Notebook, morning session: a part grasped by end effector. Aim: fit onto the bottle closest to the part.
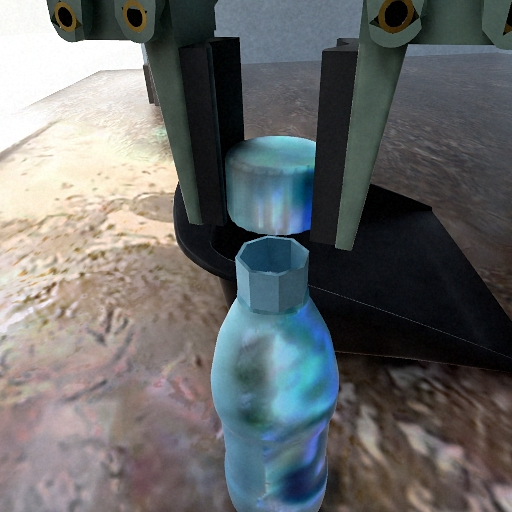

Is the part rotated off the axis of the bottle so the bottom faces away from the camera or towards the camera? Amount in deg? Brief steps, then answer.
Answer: If it were straight, the part would be seen about 63° from end-on
It's seen about 62° from end-on
Its rear end leans 63 - 62 = 1° towards the camera, so its bottom points away from the camera
Final answer: away, 1 degree
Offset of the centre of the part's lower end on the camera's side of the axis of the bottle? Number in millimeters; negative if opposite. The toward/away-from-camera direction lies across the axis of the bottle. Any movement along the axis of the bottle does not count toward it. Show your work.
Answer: Bottom at [276, 210], bottle at [272, 254]
Gap along the axis ≈ 18.7 mm
Pushed straight on, it lands at [276, 258]
Its miss has a component of 3.7 px towards the camera
Scale that way ≈ 1.56 px/mm
Offset = 3.7 / 1.56 = 2.4 mm
Final answer: 2.4
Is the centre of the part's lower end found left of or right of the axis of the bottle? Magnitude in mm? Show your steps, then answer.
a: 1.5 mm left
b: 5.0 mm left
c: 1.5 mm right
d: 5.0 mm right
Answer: Bottom at [276, 210], bottle at [272, 254]
Gap along the axis ≈ 18.7 mm
Pushed straight on, it lands at [276, 258]
Its miss has a component of 4.2 px right
Scale that way ≈ 2.82 px/mm
Offset = 4.2 / 2.82 = 1.5 mm
Final answer: c
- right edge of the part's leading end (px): [326, 210]
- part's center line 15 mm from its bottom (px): [277, 166]
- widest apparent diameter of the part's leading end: 98 px
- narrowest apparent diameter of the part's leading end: 46 px
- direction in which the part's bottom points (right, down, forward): [0.02, 0.82, 0.57]
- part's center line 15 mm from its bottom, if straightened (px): [276, 165]
